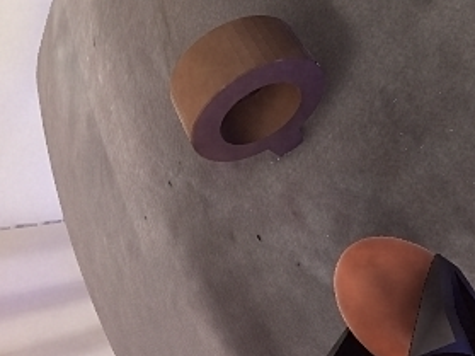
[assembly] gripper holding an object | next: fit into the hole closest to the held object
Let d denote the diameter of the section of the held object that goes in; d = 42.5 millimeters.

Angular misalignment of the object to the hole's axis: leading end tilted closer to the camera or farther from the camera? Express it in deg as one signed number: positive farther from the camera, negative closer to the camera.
1

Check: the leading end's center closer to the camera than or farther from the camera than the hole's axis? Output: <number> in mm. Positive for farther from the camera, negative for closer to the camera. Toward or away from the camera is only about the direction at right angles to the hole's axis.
-20

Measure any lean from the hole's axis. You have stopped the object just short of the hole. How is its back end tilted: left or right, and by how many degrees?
Right, 10°

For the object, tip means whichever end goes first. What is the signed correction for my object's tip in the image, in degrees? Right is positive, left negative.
10°
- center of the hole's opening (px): (261, 115)
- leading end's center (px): (347, 249)
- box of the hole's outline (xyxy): [220, 82, 301, 144]
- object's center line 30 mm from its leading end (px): (405, 305)
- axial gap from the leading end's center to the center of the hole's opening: 79 mm
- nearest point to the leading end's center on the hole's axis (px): (352, 255)
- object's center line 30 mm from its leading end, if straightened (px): (394, 314)
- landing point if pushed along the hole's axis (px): (249, 96)
